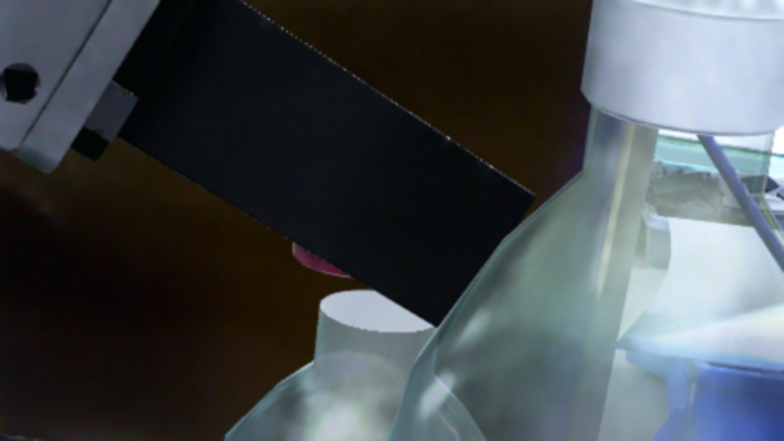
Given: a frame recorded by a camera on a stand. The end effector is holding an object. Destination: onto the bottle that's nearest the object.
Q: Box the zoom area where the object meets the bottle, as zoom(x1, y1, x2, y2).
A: zoom(160, 121, 480, 441)
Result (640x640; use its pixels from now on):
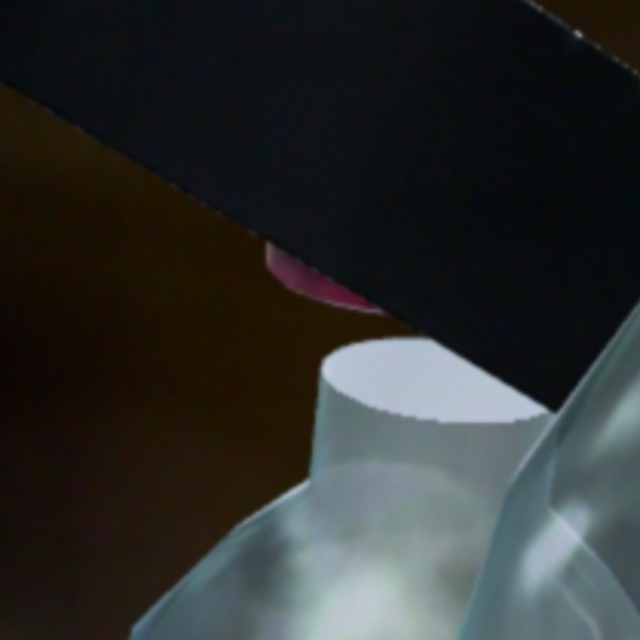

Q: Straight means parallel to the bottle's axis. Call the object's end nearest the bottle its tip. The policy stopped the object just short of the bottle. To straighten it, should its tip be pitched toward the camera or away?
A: Its tip should be pitched away from the camera.

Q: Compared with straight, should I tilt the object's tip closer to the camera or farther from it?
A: Farther from the camera.

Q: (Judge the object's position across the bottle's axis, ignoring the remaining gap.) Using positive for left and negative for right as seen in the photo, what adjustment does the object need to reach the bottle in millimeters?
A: -4.5 mm

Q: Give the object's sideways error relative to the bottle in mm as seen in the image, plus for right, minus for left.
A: -4.5 mm

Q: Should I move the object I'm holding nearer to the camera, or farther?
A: I should move it nearer.

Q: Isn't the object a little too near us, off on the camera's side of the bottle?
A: No

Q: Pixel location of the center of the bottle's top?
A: (442, 379)

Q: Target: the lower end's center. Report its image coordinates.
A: (403, 284)

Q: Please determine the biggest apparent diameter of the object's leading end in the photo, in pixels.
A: 279

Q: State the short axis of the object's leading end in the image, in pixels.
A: 67

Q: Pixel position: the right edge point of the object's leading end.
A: (542, 298)

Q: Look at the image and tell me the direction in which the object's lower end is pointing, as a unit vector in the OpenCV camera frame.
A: [-0.10, 0.97, 0.22]

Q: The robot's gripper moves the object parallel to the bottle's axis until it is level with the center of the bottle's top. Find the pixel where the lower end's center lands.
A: (395, 357)
